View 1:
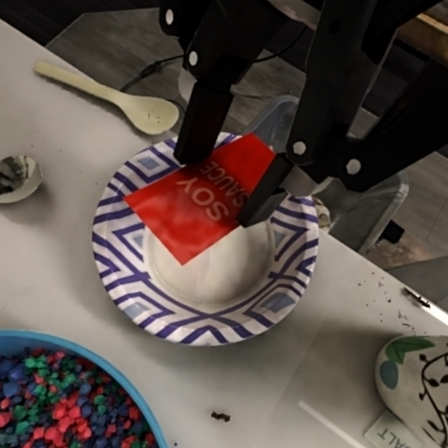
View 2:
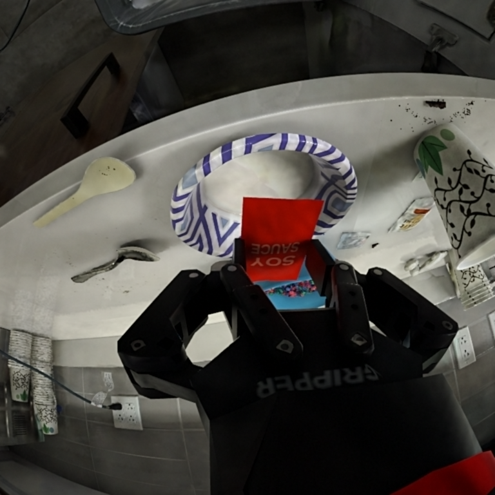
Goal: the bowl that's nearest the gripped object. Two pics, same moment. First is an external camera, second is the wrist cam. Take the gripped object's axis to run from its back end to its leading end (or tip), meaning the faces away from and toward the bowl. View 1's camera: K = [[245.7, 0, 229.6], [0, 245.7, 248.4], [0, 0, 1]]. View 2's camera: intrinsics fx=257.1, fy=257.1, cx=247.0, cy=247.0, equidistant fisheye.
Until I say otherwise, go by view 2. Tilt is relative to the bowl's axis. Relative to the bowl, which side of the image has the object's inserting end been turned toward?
Right
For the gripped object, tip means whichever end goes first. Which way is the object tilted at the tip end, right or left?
Right
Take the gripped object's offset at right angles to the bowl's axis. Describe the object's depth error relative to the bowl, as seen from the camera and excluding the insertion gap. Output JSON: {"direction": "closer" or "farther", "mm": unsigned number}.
{"direction": "closer", "mm": 12}
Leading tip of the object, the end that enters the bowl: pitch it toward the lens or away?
Toward the lens
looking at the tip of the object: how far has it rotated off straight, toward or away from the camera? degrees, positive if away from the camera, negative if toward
+12.1°
